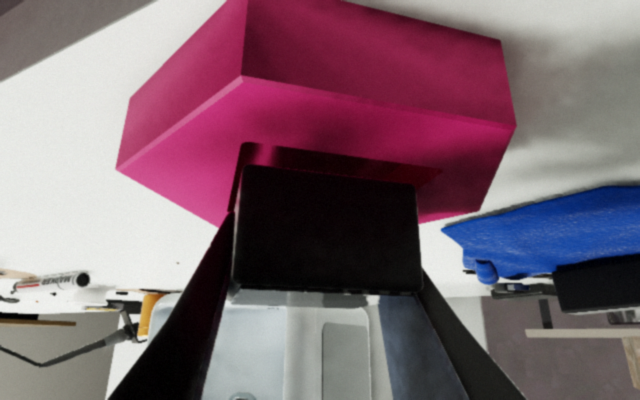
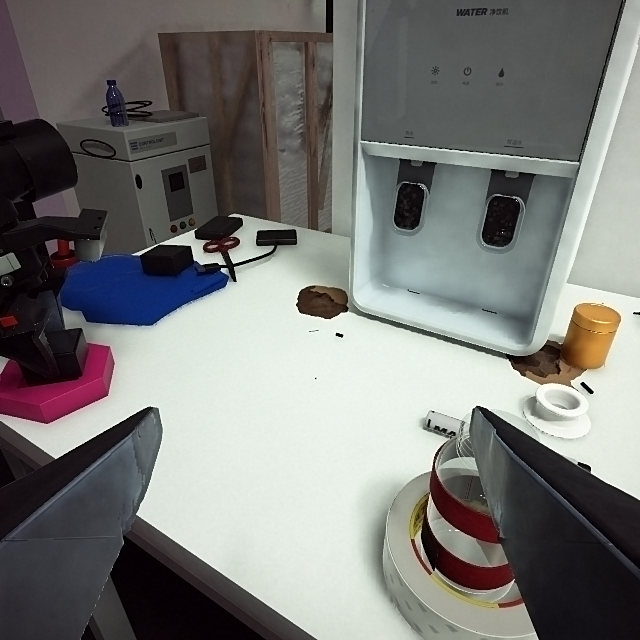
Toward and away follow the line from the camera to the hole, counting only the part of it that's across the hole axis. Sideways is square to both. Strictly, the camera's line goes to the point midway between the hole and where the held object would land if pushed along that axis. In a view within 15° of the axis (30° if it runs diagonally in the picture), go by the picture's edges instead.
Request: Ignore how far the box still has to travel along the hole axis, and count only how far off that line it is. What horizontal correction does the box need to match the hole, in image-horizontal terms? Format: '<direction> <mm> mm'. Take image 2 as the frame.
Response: left 5.3 mm

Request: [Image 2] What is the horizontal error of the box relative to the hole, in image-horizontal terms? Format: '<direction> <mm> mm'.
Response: right 5.3 mm

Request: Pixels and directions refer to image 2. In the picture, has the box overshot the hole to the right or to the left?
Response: It has overshot to the right.
